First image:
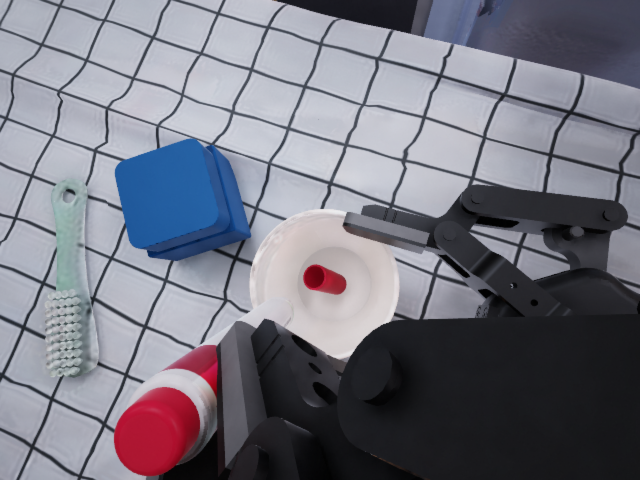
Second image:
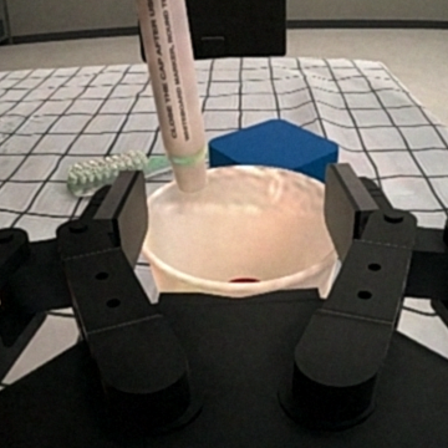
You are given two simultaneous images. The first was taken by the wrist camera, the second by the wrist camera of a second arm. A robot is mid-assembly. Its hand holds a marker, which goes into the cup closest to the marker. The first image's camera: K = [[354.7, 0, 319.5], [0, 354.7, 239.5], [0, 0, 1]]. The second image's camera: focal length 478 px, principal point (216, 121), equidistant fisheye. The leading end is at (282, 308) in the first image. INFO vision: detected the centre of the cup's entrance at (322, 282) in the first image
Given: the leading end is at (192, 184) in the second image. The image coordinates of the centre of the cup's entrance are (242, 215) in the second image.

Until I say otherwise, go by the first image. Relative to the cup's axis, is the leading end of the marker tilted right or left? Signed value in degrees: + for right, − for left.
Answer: -2
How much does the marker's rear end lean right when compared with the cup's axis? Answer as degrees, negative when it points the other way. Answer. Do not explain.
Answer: 2
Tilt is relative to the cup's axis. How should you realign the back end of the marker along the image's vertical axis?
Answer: Tilt it up
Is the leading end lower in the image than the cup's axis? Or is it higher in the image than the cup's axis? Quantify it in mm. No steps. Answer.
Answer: 12.5 mm lower
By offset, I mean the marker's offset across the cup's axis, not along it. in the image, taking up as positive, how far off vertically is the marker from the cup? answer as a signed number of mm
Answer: -12.5 mm
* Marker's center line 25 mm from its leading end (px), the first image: (272, 318)
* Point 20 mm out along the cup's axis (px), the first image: (318, 282)
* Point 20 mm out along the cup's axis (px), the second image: (241, 164)
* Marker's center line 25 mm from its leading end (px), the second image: (181, 124)
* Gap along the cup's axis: 4.7 mm
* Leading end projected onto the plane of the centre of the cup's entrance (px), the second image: (193, 195)
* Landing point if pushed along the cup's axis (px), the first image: (284, 307)
